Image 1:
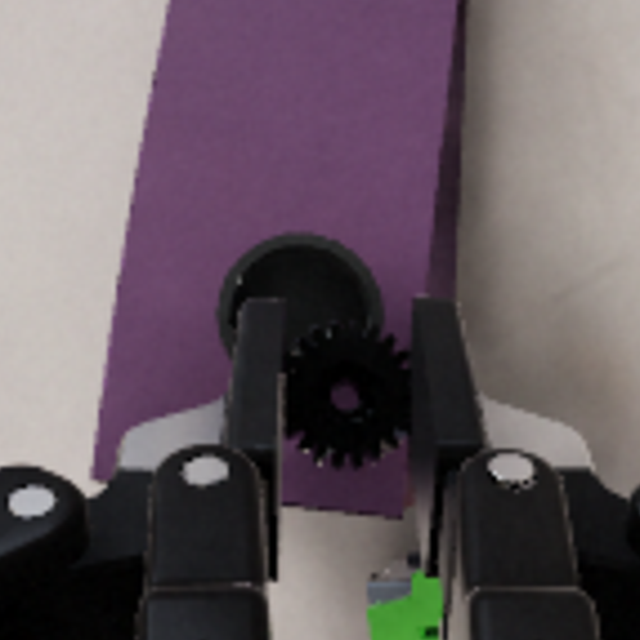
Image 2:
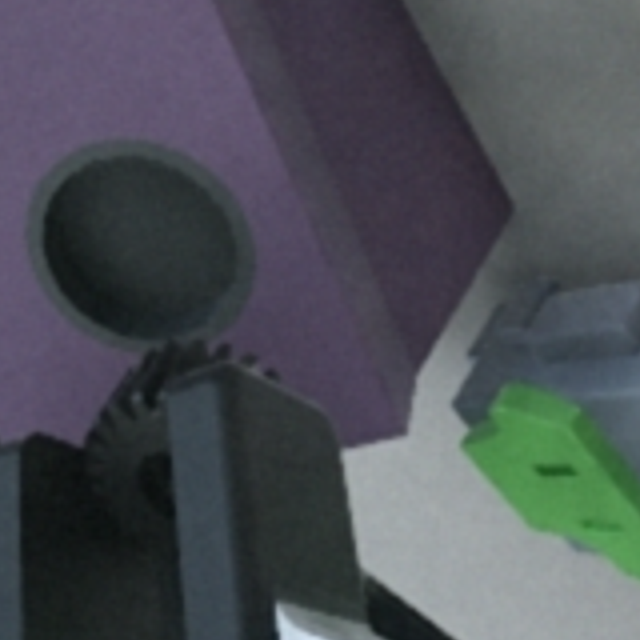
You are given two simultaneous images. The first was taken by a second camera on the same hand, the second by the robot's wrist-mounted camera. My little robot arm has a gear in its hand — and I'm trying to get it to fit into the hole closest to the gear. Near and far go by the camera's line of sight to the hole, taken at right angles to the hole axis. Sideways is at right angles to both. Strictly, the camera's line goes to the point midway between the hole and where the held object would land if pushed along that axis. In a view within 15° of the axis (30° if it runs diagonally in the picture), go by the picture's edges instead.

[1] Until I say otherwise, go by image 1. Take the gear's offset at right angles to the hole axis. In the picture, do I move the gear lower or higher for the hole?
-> Move it higher in the picture.
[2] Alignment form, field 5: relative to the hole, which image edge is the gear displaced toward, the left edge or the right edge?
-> Right edge
